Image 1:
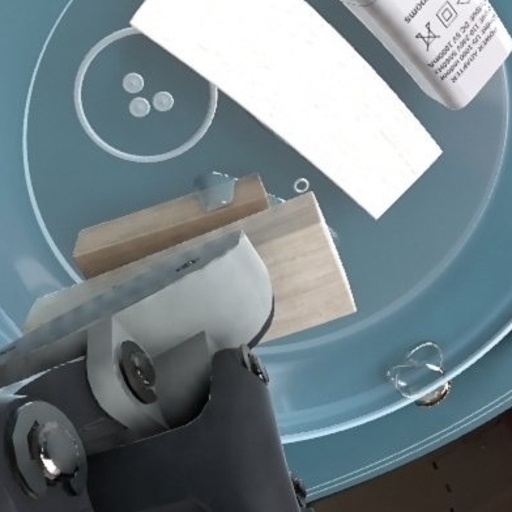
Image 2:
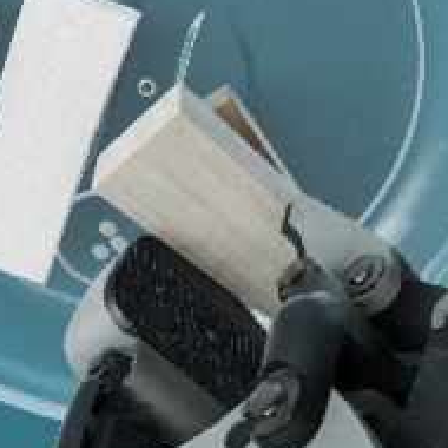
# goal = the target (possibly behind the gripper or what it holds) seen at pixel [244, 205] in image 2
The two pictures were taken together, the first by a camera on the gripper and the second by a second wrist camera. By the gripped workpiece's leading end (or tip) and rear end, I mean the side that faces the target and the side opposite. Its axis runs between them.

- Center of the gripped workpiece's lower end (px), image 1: (180, 291)
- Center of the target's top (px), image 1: (182, 265)
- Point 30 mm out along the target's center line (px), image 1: (186, 342)
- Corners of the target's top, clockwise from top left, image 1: (69, 256), (268, 193), (288, 271), (112, 321)
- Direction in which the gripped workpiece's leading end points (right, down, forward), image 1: [0.11, -0.52, 0.85]
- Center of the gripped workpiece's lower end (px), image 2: (256, 220)
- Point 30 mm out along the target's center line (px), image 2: (253, 264)
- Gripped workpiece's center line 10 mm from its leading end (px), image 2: (260, 244)
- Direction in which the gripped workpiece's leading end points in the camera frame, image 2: [-0.04, -0.62, 0.78]
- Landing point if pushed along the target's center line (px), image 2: (254, 206)
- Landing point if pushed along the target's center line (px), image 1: (179, 272)
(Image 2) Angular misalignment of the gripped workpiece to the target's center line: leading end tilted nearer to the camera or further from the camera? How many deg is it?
9° nearer
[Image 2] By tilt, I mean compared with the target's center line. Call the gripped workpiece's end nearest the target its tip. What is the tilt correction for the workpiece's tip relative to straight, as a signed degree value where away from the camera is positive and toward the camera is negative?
+9°
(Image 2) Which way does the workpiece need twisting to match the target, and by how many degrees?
Clockwise, 10°
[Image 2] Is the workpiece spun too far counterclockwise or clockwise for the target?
Counterclockwise
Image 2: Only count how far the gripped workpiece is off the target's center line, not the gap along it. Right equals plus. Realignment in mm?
-2.8 mm
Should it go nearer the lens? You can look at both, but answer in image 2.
Yes
